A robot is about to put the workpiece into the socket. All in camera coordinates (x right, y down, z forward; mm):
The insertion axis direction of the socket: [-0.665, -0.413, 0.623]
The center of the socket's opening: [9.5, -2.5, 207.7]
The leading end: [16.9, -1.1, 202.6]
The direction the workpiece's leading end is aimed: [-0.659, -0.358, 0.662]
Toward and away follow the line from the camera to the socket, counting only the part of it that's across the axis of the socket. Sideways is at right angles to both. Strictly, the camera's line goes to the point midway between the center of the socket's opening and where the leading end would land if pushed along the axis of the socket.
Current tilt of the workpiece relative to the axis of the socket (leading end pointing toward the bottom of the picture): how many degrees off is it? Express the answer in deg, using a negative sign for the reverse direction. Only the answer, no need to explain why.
3

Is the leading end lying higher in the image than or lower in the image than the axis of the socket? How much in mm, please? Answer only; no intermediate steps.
higher, 2.7 mm

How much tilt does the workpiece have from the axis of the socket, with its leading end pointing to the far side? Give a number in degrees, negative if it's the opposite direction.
3
